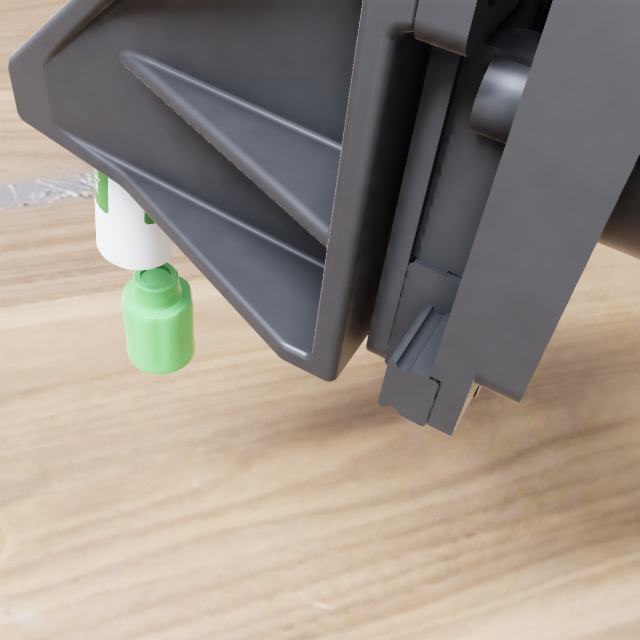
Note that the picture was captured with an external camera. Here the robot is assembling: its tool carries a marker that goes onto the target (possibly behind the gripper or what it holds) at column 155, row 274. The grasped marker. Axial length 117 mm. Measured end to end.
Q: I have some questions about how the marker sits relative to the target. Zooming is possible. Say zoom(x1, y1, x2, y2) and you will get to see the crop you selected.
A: zoom(50, 180, 220, 350)
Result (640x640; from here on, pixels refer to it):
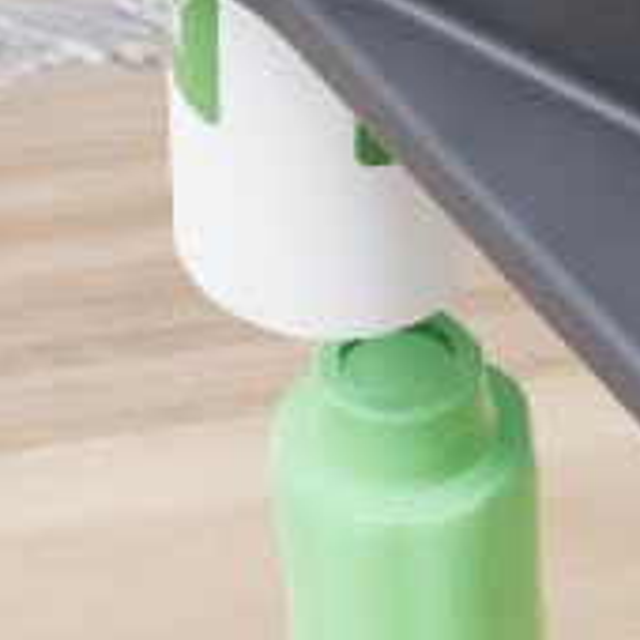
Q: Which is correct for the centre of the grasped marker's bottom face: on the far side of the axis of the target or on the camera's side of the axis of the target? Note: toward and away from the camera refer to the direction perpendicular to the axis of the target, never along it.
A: Camera's side
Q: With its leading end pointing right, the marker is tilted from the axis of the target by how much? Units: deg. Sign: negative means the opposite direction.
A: -5
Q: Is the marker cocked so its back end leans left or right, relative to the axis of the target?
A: Right
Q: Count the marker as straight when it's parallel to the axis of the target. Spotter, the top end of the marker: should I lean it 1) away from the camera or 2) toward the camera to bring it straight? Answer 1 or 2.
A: 1
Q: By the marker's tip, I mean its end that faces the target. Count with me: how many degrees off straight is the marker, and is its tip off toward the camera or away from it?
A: 4 degrees, away from the camera.
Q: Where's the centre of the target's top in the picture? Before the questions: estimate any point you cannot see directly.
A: [397, 356]
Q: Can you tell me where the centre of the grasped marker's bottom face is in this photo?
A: [330, 234]
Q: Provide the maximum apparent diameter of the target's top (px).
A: 176 px
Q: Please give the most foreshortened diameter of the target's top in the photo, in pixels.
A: 122 px
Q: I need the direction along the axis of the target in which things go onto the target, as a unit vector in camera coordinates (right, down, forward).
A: [-0.10, 0.66, 0.74]
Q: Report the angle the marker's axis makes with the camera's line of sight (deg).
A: 44°
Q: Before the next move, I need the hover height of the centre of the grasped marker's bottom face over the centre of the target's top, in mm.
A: 13.7 mm
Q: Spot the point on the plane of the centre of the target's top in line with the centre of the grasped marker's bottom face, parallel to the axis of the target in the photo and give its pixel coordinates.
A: [347, 400]
